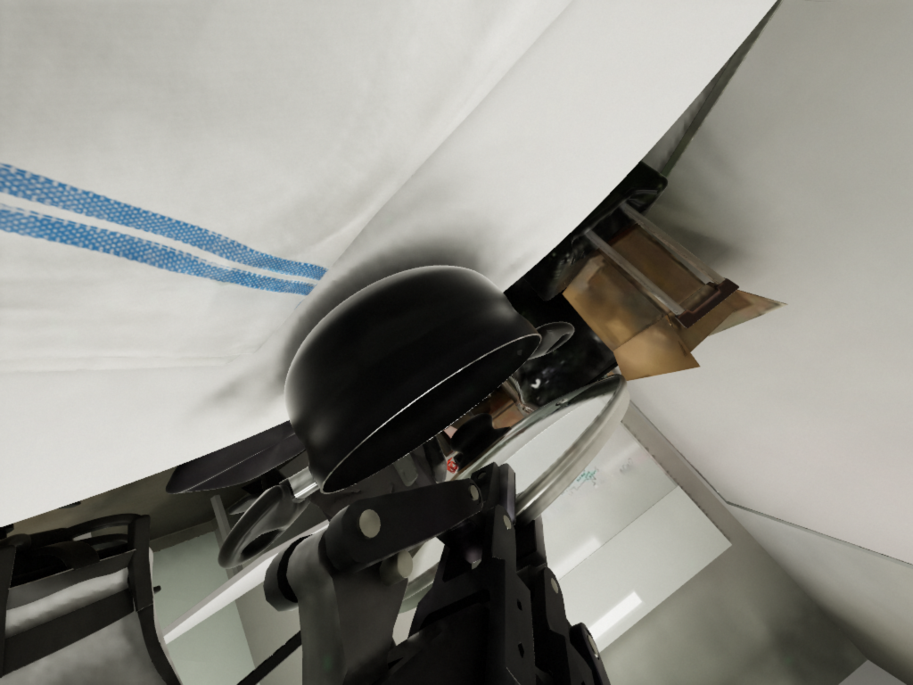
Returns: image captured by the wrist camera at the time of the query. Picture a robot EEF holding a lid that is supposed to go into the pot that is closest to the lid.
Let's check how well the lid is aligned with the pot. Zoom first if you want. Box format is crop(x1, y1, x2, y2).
crop(290, 180, 740, 630)
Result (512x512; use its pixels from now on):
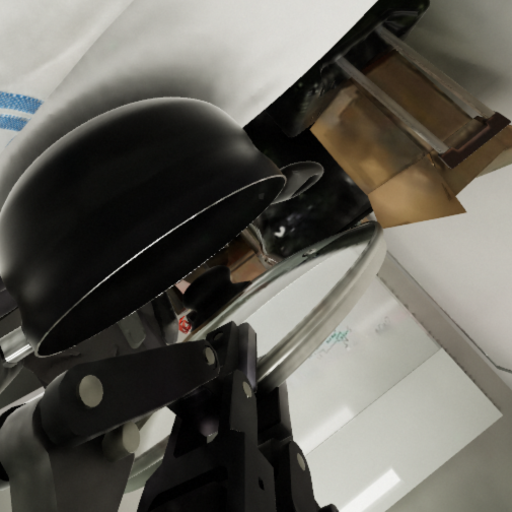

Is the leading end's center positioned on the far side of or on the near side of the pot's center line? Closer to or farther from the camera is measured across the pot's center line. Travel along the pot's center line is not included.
Near side

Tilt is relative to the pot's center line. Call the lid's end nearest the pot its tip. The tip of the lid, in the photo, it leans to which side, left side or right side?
left

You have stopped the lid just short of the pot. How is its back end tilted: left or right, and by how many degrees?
Right, 3°
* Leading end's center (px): (199, 276)
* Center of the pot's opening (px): (176, 265)
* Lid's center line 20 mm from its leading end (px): (215, 297)
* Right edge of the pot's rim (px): (281, 190)
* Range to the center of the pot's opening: 28.8 cm
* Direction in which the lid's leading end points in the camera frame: [-0.61, -0.73, 0.31]
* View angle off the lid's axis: 86°
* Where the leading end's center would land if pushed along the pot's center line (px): (184, 254)
